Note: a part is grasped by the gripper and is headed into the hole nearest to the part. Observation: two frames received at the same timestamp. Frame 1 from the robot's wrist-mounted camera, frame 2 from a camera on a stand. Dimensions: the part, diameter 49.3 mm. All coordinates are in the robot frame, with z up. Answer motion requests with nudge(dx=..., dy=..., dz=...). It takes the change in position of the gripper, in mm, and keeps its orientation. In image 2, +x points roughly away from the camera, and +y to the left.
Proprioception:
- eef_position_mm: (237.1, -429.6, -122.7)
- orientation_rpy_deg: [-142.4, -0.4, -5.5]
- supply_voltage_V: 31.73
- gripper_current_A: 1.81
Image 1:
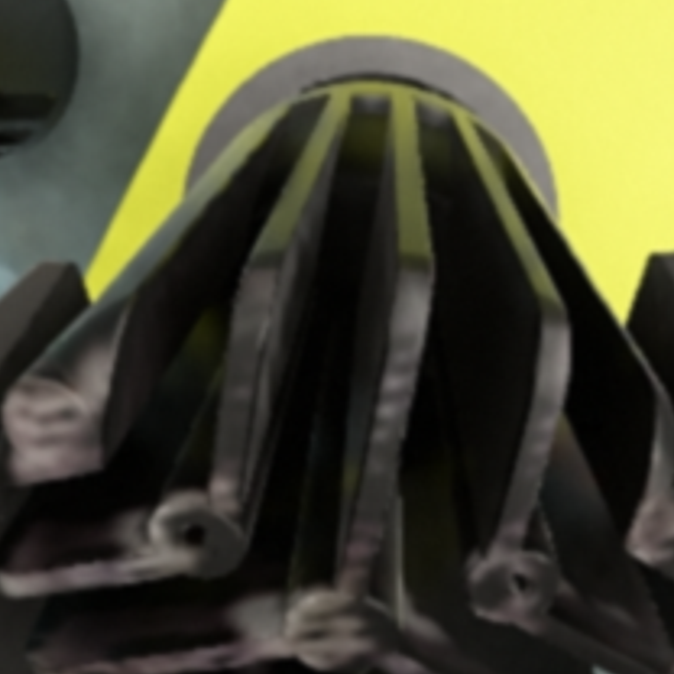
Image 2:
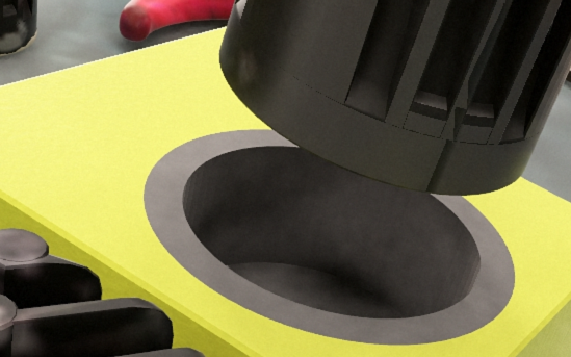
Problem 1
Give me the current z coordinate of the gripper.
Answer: -122.7
